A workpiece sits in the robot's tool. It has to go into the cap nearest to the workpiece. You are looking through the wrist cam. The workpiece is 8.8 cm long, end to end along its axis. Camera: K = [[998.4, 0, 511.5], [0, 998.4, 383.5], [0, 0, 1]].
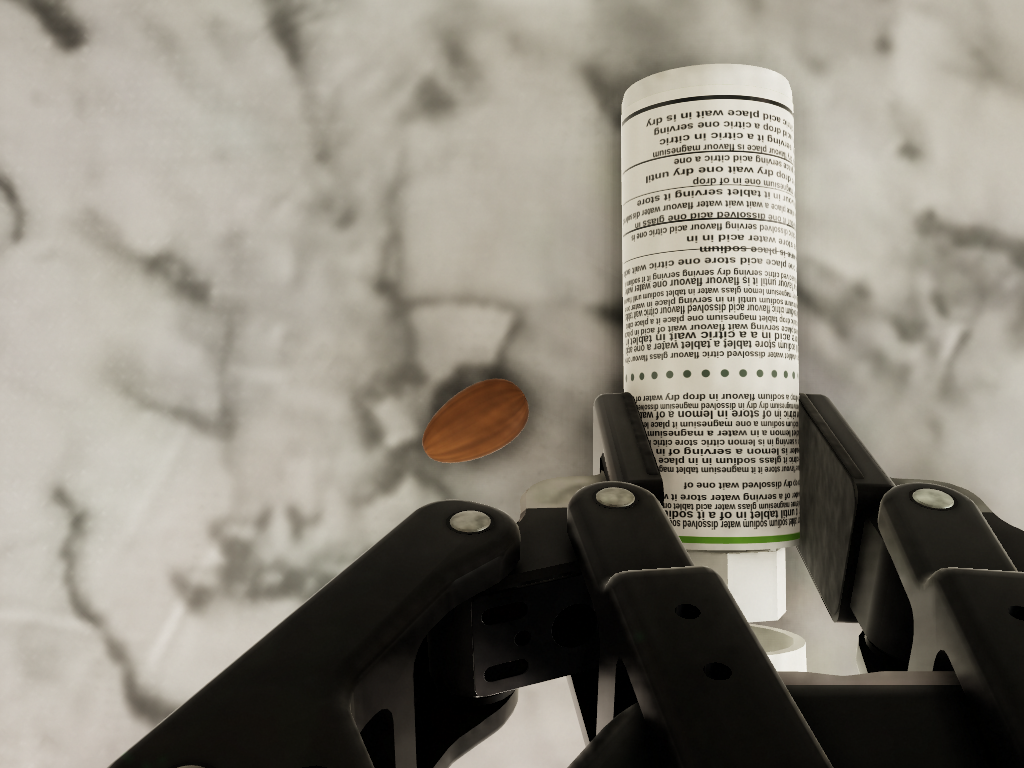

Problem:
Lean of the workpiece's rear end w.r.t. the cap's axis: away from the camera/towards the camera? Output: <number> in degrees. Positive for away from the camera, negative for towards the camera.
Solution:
0

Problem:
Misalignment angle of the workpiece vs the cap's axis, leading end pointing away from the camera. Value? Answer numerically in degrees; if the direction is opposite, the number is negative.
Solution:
0

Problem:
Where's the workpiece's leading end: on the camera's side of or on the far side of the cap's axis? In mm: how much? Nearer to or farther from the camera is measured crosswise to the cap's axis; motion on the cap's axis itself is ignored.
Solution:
0 mm

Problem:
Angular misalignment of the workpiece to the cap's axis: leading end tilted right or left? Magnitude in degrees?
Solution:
0°

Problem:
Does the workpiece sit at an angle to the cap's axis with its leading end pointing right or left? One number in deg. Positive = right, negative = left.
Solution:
0

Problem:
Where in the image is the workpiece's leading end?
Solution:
[714, 611]

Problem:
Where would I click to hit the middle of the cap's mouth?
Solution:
[716, 637]

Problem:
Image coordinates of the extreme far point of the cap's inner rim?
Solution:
[715, 622]

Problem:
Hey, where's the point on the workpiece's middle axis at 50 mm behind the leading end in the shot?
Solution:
[709, 312]

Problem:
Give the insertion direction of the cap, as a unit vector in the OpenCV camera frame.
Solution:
[0.00, 1.00, -0.04]

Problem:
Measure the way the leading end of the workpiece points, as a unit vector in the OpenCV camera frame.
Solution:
[0.00, 1.00, -0.05]

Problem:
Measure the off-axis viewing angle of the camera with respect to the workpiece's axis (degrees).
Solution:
80°

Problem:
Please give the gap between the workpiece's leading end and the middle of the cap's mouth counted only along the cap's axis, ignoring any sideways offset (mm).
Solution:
4 mm

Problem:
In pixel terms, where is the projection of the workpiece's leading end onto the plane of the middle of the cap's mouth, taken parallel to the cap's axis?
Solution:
[714, 637]

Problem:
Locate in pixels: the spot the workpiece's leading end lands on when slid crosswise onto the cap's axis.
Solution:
[715, 611]
